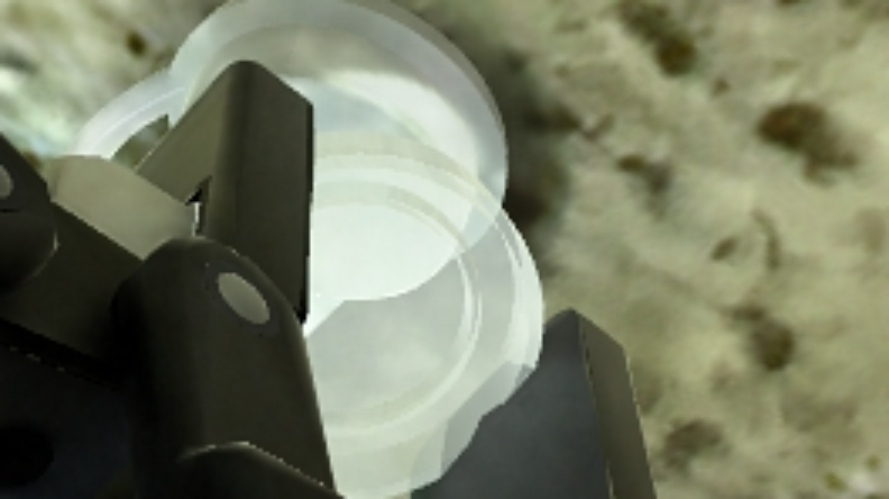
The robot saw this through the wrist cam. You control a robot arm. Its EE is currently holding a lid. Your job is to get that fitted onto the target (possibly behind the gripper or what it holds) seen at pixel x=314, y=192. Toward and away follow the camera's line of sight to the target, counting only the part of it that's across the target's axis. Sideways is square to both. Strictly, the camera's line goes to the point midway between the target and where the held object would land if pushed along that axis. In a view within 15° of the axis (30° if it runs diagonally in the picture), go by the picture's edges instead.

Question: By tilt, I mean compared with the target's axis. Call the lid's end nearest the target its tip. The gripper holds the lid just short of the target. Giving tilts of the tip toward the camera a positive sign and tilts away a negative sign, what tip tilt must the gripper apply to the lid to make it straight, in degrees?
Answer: +24°
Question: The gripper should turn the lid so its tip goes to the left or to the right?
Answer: So the tip goes to the right.
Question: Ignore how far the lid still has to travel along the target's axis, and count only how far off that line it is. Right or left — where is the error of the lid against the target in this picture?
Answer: Right
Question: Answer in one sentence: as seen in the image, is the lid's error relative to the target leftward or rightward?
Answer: Its error is rightward.
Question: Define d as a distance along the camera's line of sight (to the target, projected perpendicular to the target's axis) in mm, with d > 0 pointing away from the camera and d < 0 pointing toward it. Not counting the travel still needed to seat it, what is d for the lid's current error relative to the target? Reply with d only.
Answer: 1.3
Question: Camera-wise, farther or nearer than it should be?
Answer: Farther
